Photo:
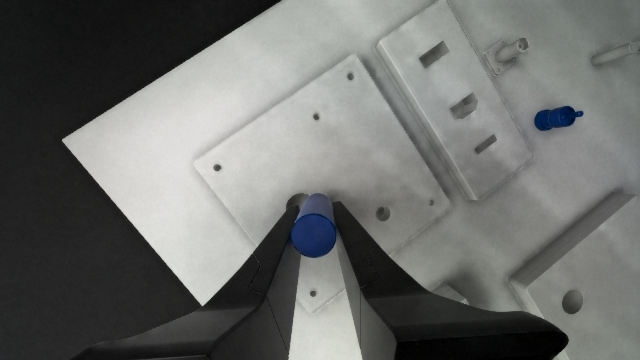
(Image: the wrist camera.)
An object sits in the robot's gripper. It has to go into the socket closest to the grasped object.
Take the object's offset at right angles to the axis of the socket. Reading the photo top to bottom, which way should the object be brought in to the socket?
Toward the bottom

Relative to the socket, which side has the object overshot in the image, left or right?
Right

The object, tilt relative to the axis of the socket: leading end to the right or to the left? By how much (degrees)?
Right, 9.1 degrees

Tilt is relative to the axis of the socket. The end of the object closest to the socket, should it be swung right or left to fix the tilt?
It should be swung left.

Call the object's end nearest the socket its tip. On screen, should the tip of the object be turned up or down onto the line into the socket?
down

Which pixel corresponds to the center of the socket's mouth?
(301, 208)

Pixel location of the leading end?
(317, 207)

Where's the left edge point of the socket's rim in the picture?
(286, 208)

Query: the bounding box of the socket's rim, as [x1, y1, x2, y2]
[286, 193, 316, 223]

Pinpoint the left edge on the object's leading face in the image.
(303, 207)

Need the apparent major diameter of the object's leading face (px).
29 px

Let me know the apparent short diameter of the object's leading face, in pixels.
28 px

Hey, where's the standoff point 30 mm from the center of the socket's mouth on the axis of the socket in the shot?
(305, 220)

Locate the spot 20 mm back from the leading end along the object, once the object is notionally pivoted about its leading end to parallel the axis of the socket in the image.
(323, 214)

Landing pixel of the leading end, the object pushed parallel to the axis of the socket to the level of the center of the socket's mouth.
(316, 205)
